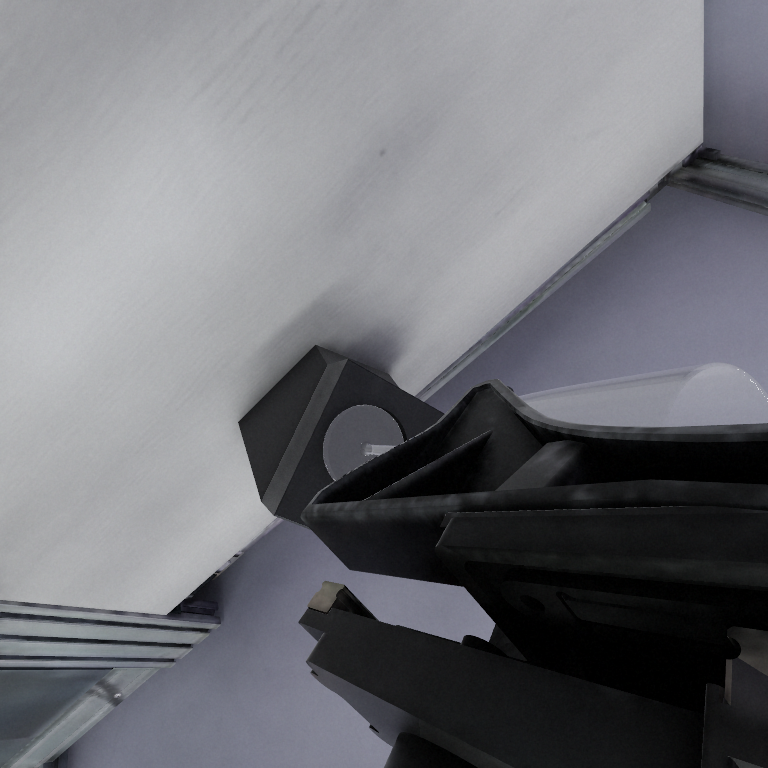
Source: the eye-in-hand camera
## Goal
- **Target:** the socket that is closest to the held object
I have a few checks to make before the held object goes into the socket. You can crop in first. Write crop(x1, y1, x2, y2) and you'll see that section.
crop(270, 380, 420, 530)
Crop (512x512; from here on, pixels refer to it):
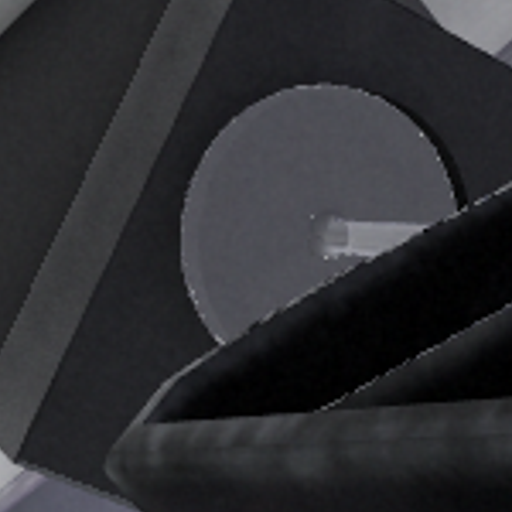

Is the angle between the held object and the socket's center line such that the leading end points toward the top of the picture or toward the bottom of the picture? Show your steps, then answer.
Leading end at (323, 234)
20 mm back along its center line: (367, 238)
If it were straight, that would be at (367, 243)
The difference has a component of 5.4 px toward the top of the picture
At about 5.7 px/mm, that's 5.4 / 5.7 = 0.9 mm
Its rear end leans asin(0.9 / 20) = 3° that way, so its leading end points toward the bottom of the picture
=> down

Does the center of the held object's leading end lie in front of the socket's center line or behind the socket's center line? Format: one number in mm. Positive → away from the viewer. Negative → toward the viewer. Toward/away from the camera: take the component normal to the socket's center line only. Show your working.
Leading end at (323, 234), socket at (340, 235)
Gap along the axis ≈ 3.8 mm
Pushed straight in, it lands at (315, 232)
Its miss has a component of 24.8 px toward the viewer
Scale that way ≈ 4.75 px/mm
Offset = 24.8 / 4.75 = 5.2 mm
=> -5.2

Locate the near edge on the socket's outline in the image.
(202, 205)

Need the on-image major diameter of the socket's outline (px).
300

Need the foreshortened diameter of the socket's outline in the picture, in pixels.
269

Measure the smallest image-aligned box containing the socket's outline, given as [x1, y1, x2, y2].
[198, 87, 470, 384]

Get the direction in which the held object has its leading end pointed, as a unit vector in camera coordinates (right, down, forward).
[-0.43, 0.10, 0.90]
